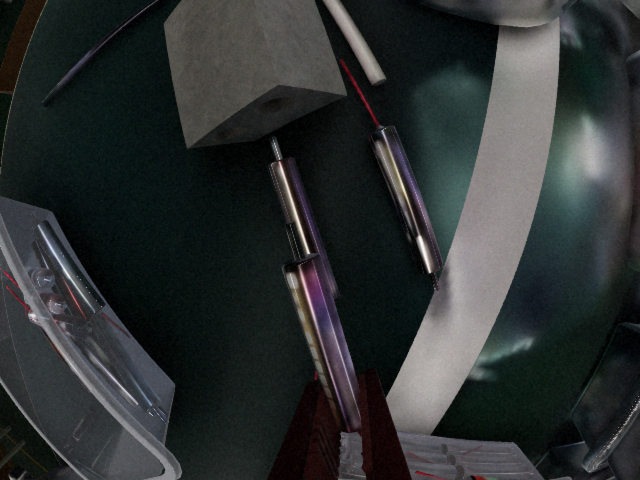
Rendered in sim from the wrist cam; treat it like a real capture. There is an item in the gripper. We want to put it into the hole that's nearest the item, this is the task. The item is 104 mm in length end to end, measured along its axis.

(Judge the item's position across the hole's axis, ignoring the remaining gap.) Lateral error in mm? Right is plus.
-5 mm
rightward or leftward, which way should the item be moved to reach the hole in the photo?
rightward
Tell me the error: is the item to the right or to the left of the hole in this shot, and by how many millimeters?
To the left, 5 millimeters
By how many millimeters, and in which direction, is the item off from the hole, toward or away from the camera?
4 mm toward the camera
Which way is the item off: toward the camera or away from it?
Toward the camera, 4 mm.
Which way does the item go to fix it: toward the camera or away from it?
Away from the camera, 4 mm.
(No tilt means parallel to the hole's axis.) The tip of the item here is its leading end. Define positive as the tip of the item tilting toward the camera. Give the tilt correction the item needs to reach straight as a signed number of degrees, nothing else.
3.9
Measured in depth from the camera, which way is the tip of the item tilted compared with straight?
Away from the camera
